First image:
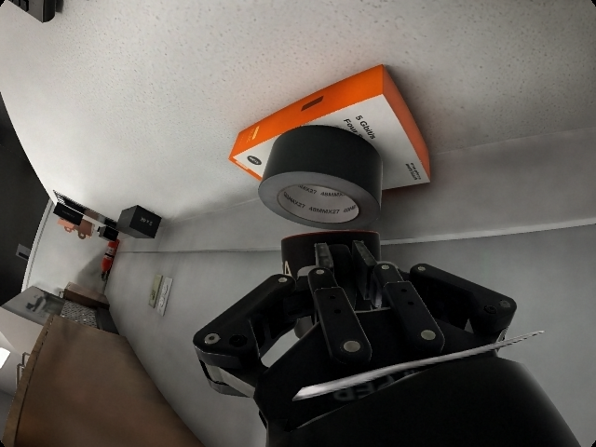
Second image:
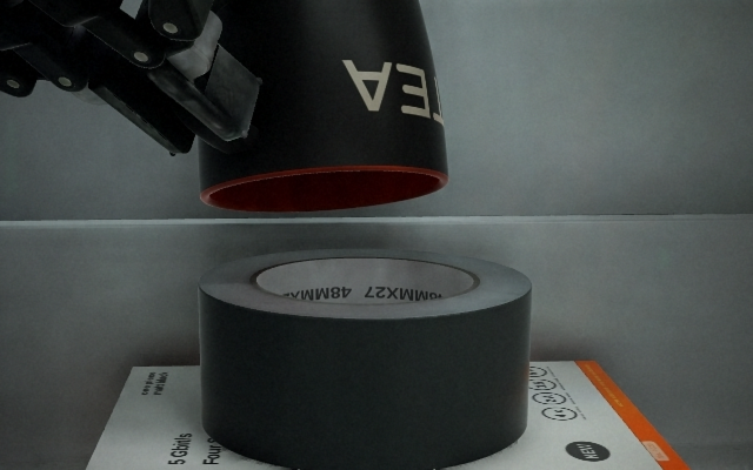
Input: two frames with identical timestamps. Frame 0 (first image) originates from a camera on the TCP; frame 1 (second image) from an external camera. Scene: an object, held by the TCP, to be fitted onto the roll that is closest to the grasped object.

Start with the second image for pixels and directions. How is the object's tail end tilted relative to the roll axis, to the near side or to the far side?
far side

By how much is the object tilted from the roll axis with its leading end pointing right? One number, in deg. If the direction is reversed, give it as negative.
4

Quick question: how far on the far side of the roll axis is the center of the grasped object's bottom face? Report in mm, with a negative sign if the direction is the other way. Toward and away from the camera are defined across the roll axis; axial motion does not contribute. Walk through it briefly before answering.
The second image: leading end at [325, 193], roll at [364, 278]
The first image: leading end at [330, 237], roll at [318, 206]
Let g be the gap along the axis, d the offset away from the second image's camera, and s the offset to the right in the second image
s ≈ -14.0 mm
In the second image it looks 30.1 mm out along the axis: 0.98 g + 0.21 d = 30.1
In the first image it looks 15.9 mm across the axis (right is positive): 0.62 d - 0.78 s = 15.9
Solving: g = 29.0 mm, d = 8.0 mm
Answer: 8.0

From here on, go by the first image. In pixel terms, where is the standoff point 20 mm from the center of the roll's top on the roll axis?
[314, 226]

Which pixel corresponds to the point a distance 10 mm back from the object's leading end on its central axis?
[330, 249]

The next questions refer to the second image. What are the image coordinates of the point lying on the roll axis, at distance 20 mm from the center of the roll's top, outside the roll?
[365, 222]

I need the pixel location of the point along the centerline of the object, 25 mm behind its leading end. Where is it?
[320, 124]

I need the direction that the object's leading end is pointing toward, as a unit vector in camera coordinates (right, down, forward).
[0.08, 0.99, -0.12]

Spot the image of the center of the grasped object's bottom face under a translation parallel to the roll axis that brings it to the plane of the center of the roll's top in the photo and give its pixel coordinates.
[325, 273]

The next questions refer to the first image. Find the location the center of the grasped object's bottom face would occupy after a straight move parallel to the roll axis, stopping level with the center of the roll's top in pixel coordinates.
[335, 208]
